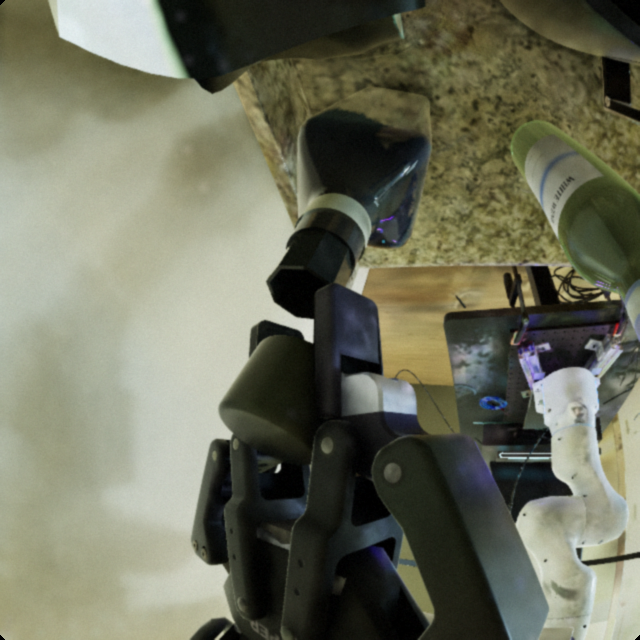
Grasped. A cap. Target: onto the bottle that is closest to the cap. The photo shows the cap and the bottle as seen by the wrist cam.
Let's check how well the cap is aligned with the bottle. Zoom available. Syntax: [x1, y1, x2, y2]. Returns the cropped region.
[130, 160, 440, 470]
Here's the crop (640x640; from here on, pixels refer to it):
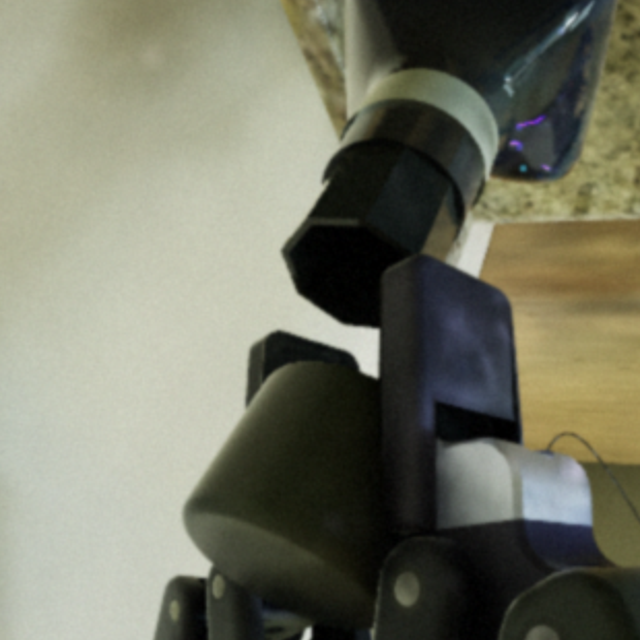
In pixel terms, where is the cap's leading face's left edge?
[263, 386]
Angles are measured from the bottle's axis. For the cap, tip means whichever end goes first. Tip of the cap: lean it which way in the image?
Left
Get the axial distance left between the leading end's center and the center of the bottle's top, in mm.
23.9
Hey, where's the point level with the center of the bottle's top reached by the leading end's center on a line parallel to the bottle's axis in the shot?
[400, 324]
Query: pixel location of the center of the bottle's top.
[353, 277]
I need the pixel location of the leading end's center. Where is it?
[354, 436]
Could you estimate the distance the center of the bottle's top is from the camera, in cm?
10.8 cm
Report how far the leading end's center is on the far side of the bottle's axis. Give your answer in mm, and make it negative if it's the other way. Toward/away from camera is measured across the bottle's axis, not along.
6.4
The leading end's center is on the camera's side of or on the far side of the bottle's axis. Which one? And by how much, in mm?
6.4 mm to the far side
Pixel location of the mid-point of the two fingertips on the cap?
[370, 317]
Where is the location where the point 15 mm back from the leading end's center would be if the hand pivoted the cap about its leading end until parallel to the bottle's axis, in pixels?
[320, 520]
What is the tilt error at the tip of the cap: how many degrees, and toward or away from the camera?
3° away from the camera
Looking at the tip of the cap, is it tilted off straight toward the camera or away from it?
Away
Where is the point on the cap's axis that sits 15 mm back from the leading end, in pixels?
[313, 514]
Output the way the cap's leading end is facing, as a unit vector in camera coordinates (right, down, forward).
[0.36, -0.65, 0.67]
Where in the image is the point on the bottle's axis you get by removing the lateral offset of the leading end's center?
[297, 387]
